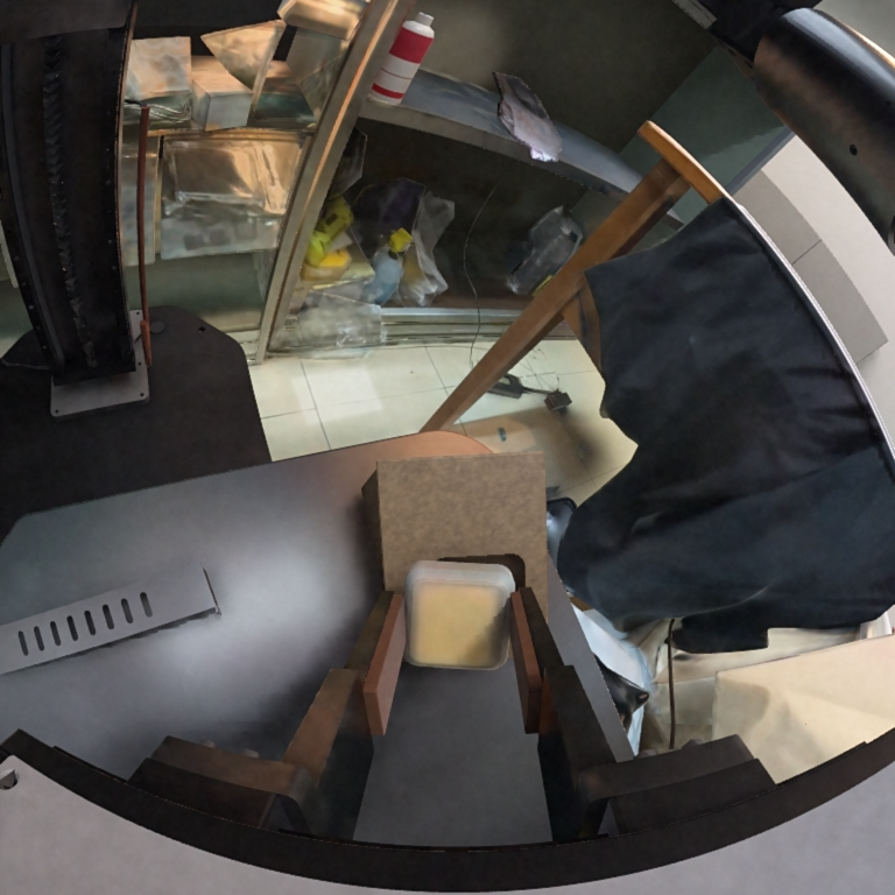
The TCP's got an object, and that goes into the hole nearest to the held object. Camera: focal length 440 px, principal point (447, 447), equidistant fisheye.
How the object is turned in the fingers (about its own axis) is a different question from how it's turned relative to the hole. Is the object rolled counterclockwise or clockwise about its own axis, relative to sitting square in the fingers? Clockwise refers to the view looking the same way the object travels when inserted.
clockwise
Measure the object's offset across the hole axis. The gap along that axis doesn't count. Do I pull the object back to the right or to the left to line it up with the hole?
right
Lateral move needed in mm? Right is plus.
7.8 mm
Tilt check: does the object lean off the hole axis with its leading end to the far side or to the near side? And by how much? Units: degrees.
0 degrees
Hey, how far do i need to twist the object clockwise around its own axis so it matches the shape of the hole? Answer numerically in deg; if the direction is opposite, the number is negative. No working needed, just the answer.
-6
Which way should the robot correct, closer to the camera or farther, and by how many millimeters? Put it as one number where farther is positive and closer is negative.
+4.3 mm
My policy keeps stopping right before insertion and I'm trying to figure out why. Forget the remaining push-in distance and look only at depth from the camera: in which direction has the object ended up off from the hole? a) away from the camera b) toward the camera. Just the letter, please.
b
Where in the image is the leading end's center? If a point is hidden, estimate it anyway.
(457, 610)
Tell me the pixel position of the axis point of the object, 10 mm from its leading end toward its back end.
(456, 621)
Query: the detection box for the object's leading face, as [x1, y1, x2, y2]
[404, 557, 513, 658]
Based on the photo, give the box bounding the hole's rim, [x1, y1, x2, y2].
[430, 552, 526, 643]
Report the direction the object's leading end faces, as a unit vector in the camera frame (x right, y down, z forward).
[0.04, 0.02, 1.00]
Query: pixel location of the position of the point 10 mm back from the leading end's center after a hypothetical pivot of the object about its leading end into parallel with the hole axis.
(456, 621)
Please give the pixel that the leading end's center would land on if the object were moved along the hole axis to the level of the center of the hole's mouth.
(458, 590)
